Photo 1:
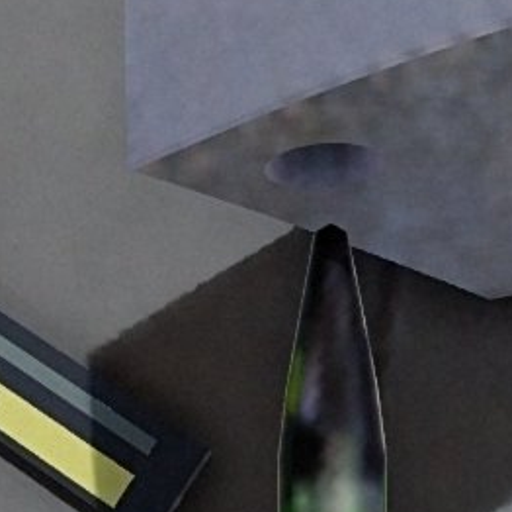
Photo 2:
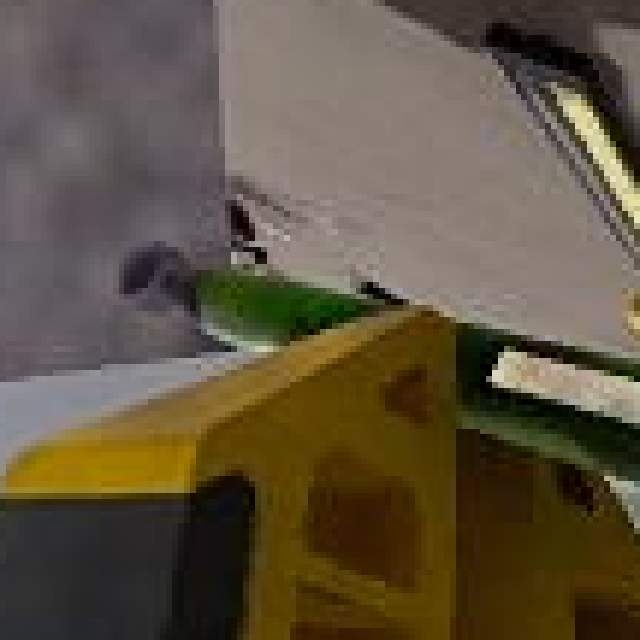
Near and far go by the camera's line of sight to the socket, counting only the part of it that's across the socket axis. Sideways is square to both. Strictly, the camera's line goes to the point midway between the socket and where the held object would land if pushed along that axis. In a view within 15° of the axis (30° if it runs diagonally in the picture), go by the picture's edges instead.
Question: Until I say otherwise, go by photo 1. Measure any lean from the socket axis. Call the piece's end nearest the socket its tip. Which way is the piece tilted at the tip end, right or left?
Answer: Right
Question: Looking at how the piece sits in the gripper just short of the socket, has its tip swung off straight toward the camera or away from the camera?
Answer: Its tip has swung 5° toward the camera.
